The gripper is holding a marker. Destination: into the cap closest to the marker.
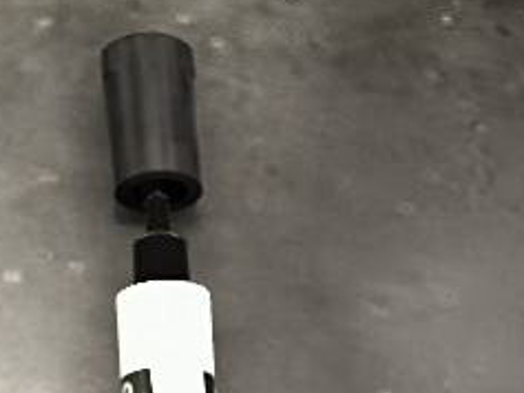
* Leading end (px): (156, 190)
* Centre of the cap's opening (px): (158, 192)
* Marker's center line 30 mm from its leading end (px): (165, 347)
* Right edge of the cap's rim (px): (187, 190)
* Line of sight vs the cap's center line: 60.3°
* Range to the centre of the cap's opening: 19.7 cm
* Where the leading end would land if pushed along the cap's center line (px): (155, 178)

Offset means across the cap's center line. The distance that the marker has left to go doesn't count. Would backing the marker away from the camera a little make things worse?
No

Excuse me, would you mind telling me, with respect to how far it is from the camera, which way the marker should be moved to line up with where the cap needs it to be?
Farther from the camera
